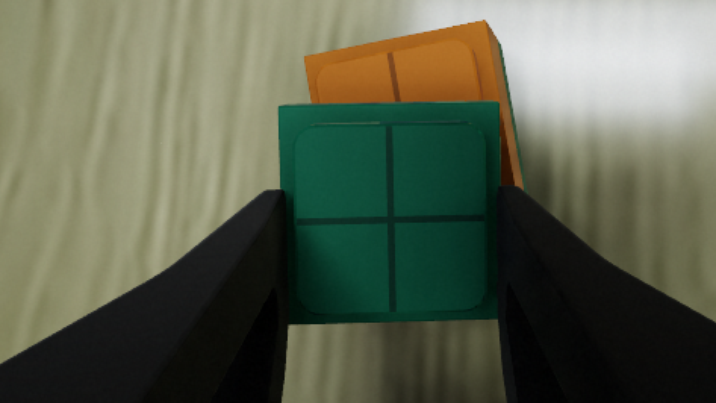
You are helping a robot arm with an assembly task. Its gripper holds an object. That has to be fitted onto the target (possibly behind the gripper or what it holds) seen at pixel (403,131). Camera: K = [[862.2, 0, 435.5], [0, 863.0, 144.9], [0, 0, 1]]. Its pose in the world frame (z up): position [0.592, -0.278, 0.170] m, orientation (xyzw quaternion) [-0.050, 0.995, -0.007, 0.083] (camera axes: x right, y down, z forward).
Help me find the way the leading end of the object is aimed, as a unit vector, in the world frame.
[0.21, -0.07, -0.97]
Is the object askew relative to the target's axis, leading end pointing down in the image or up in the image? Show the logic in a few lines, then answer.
Leading end at [392, 204]
10 mm back along its center line: [391, 214]
If it were straight, that would be at [377, 208]
The difference has a component of 6.8 px down in the image
At about 7.02 px/mm, that's 6.8 / 7.02 = 1.0 mm
Its tail end leans asin(1.0 / 10) = 6° that way, so its leading end points up in the image
Answer: up
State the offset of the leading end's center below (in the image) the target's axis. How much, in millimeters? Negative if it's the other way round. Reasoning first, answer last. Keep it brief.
Leading end at [392, 204], target at [403, 131]
Gap along the axis ≈ 5.5 mm
Pushed straight on, it lands at [399, 203]
Its miss has a component of 72.3 px down in the image
Scale that way ≈ 6.23 px/mm
Offset = 72.3 / 6.23 = 11.6 mm
Answer: +11.6
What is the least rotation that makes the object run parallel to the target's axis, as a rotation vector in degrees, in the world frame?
[4, 12, 0]
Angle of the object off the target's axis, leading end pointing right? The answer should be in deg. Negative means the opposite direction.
-12
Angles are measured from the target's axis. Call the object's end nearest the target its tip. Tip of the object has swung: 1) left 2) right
1
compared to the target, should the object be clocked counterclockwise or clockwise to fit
counterclockwise
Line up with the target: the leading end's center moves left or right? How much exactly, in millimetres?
0.6 mm right
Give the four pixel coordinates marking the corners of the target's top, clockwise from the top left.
[310, 64], [470, 32], [499, 199], [337, 227]
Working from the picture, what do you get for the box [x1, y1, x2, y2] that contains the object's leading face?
[286, 100, 495, 308]
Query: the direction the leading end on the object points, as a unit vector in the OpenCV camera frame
[-0.04, -0.07, 1.00]
